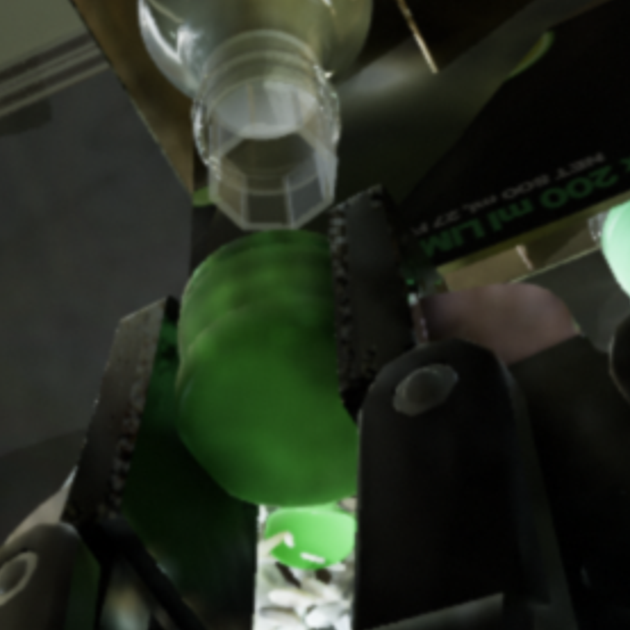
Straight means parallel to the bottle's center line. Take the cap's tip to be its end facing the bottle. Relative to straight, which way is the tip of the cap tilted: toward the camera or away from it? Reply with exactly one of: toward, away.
away
